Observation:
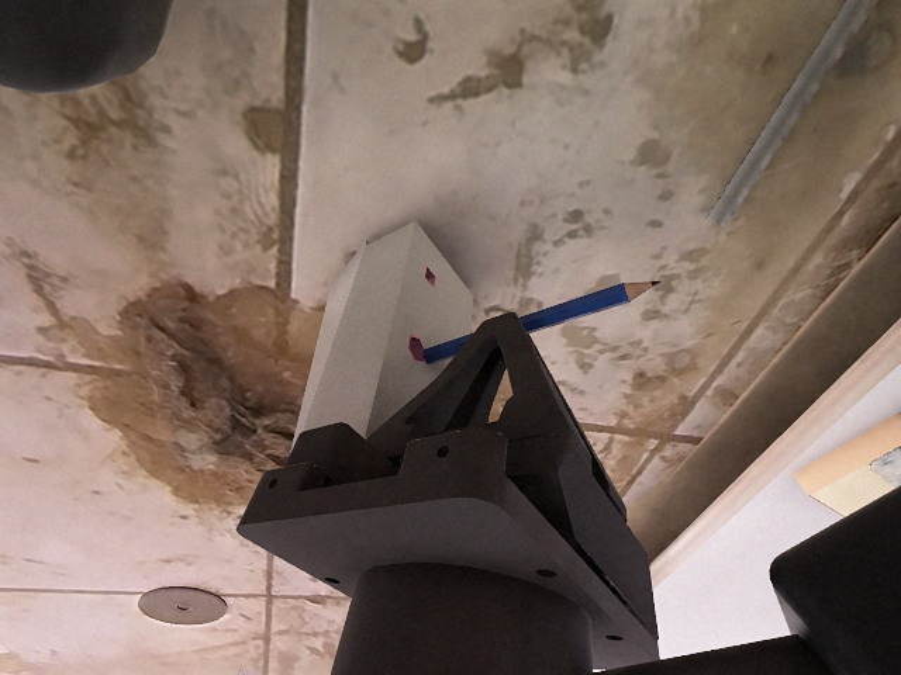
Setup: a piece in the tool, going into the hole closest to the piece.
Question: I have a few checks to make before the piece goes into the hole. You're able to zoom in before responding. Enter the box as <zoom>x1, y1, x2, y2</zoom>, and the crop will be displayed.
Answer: <zoom>320, 270, 470, 420</zoom>
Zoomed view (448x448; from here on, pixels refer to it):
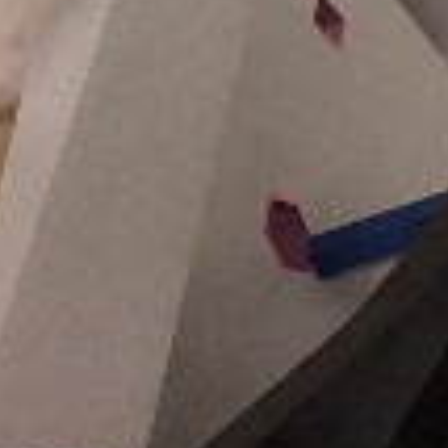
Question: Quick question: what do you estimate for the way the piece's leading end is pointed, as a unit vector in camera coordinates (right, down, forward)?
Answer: [-0.84, 0.28, 0.46]
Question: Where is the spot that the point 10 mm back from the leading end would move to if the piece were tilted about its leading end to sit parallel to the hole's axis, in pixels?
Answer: (379, 239)
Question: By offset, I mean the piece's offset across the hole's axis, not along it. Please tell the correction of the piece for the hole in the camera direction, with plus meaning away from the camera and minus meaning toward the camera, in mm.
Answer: -3.0 mm
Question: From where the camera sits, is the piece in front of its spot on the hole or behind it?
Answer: behind
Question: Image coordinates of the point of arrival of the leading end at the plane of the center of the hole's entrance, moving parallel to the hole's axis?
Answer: (310, 262)
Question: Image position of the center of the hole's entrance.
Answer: (290, 236)
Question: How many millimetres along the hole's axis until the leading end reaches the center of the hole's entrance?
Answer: 1.8 mm
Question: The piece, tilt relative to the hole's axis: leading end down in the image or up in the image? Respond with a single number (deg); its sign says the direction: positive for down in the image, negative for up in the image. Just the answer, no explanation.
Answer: 0
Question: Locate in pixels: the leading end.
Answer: (320, 258)
